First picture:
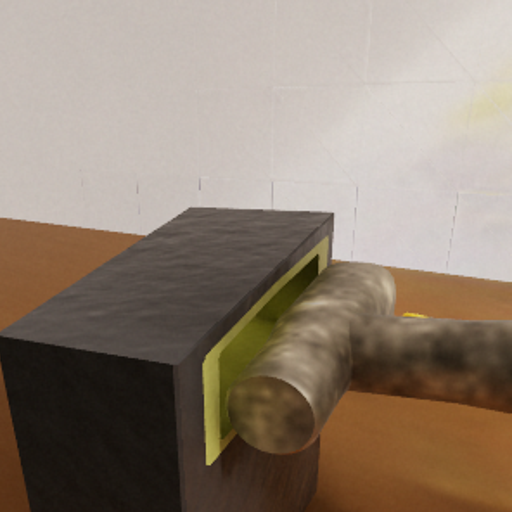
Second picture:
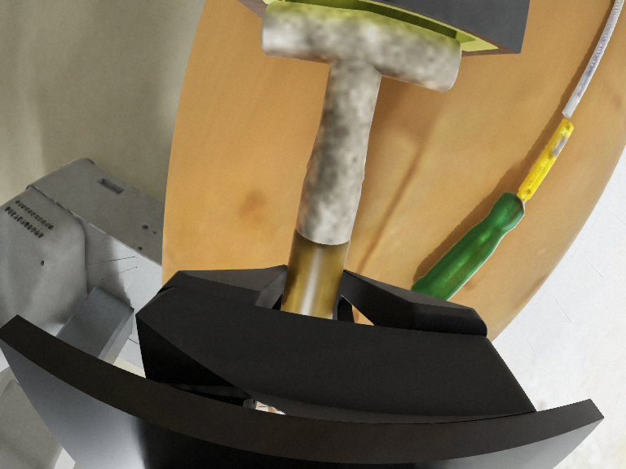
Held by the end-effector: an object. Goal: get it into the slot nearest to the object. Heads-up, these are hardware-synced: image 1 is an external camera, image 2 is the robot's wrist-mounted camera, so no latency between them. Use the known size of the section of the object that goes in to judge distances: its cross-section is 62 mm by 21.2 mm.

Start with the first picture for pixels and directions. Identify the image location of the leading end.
(272, 345)
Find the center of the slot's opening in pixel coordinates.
(274, 338)
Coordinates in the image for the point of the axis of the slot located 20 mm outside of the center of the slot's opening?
(360, 350)
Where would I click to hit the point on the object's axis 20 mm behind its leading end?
(360, 353)
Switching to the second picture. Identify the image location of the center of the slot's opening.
(376, 13)
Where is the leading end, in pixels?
(366, 13)
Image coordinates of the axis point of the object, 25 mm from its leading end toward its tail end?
(353, 82)
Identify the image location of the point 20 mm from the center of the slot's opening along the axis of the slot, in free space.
(364, 68)
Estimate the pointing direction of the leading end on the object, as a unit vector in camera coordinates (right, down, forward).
[0.17, -0.87, -0.47]
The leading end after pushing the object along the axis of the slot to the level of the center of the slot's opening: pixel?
(367, 11)
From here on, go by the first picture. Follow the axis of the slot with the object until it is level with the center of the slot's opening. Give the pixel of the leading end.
(269, 344)
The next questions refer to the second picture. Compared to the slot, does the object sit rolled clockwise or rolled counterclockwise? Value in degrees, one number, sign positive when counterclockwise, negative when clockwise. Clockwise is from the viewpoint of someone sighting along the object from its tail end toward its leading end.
+1
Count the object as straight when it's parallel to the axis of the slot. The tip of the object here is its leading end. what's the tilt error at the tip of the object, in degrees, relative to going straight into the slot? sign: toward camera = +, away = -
-3°
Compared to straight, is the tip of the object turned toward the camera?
No
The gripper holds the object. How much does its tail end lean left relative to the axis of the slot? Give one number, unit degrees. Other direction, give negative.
-1
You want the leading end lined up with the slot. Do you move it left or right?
right
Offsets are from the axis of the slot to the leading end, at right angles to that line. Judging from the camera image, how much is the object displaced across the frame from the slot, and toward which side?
3.1 mm toward the left
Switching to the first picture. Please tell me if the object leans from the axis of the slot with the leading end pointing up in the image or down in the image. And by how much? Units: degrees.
3° down
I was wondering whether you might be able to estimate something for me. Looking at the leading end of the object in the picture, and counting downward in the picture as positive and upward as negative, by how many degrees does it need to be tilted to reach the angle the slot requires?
-3°
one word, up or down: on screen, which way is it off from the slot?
down
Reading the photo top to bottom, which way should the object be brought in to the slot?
Toward the top
